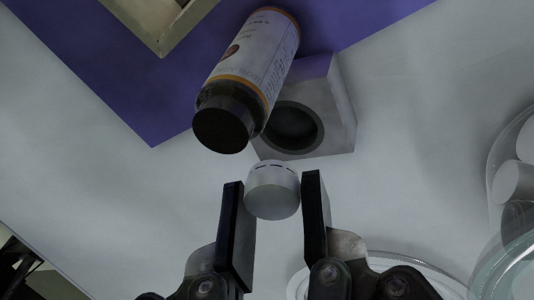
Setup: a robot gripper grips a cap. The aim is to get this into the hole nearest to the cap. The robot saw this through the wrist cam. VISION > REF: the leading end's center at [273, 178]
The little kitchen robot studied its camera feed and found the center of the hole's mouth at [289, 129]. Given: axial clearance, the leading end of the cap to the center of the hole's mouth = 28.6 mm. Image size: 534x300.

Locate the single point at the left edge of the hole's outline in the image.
[263, 120]
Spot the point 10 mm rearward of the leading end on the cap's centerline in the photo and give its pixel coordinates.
[272, 196]
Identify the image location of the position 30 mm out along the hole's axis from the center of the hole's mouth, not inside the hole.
[274, 176]
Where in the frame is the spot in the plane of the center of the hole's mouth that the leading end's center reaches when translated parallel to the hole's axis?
[288, 133]
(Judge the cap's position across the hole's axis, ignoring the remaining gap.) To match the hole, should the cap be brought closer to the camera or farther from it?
Closer
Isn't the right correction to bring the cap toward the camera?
Yes
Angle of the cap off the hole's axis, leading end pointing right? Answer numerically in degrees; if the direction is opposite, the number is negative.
-10
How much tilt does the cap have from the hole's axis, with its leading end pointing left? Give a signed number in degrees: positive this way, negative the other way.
10
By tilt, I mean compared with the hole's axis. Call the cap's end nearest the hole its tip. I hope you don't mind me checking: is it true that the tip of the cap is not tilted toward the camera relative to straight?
Yes
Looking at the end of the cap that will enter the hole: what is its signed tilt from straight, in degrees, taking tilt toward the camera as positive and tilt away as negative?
-3°
